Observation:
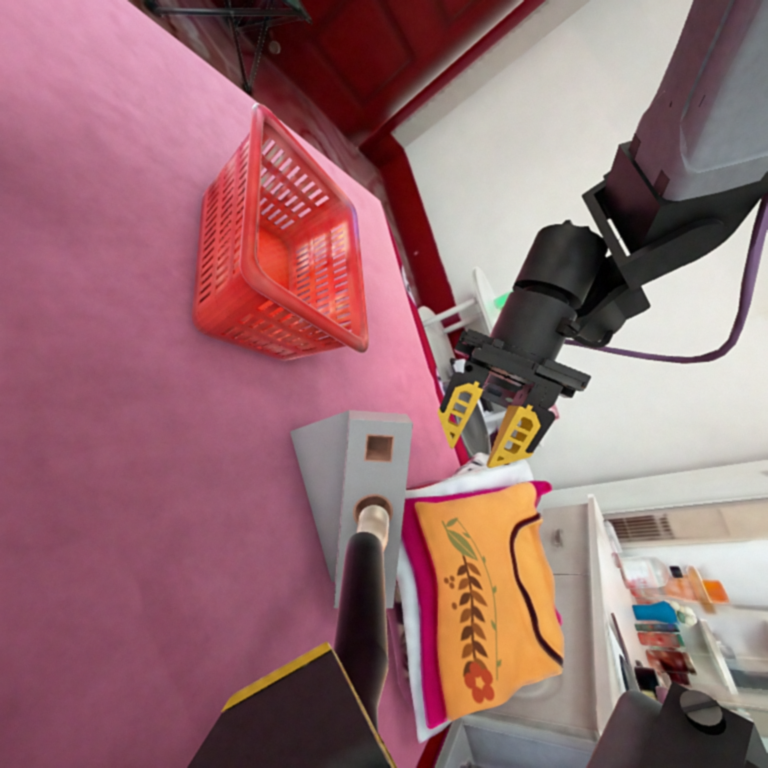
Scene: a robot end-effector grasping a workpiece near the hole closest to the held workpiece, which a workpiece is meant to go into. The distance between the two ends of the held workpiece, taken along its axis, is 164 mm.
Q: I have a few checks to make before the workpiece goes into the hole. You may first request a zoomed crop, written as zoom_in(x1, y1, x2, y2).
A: zoom_in(320, 460, 470, 610)
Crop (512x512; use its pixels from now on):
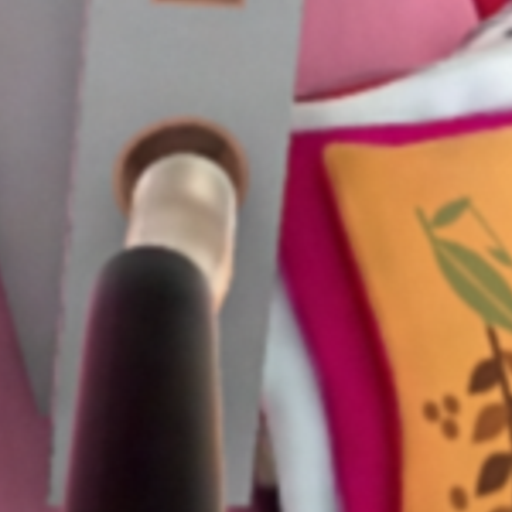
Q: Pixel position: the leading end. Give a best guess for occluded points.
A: (184, 198)
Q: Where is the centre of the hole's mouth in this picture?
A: (181, 178)
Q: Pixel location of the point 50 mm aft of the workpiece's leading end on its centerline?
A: (181, 331)
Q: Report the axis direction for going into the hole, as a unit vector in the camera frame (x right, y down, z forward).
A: [-0.10, -0.14, 0.99]
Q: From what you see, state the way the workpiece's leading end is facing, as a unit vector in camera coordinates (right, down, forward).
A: [-0.02, -0.10, 1.00]
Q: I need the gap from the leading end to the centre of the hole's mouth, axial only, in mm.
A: 8.3 mm
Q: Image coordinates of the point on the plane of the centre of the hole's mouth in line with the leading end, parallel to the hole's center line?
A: (181, 180)
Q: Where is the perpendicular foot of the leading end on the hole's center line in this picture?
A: (183, 197)
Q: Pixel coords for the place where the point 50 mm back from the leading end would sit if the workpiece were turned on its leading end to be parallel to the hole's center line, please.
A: (203, 340)
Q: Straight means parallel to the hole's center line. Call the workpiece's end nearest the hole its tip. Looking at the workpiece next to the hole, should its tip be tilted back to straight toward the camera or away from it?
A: Its tip should be tilted back toward the camera.
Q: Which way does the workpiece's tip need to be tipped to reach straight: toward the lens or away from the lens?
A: Toward the lens, by 2.9°.
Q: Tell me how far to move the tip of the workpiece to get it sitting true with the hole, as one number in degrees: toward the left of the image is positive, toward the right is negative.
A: 4.4°
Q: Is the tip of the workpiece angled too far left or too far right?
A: Too far right
